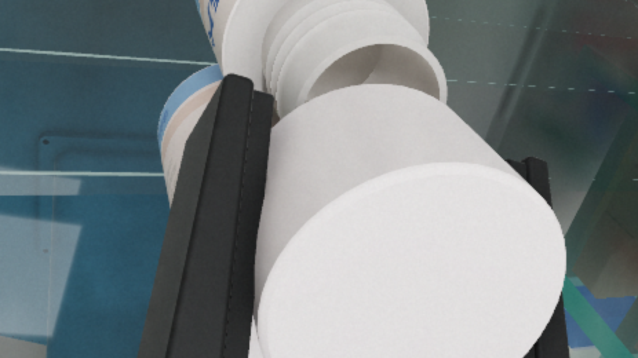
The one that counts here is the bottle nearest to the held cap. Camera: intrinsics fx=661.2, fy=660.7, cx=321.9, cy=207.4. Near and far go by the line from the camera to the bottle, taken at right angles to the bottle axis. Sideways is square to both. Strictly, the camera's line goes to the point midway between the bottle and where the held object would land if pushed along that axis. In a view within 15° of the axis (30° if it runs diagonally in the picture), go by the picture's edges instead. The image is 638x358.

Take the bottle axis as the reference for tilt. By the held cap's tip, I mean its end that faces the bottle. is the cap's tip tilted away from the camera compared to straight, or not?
yes
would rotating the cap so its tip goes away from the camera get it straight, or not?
no
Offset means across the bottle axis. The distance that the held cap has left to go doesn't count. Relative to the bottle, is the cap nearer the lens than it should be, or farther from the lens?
Farther
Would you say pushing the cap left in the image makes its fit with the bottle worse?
Yes
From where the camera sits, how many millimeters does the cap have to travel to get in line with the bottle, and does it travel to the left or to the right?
9.2 mm, to the right
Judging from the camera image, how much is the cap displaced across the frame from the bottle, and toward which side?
9.2 mm toward the left
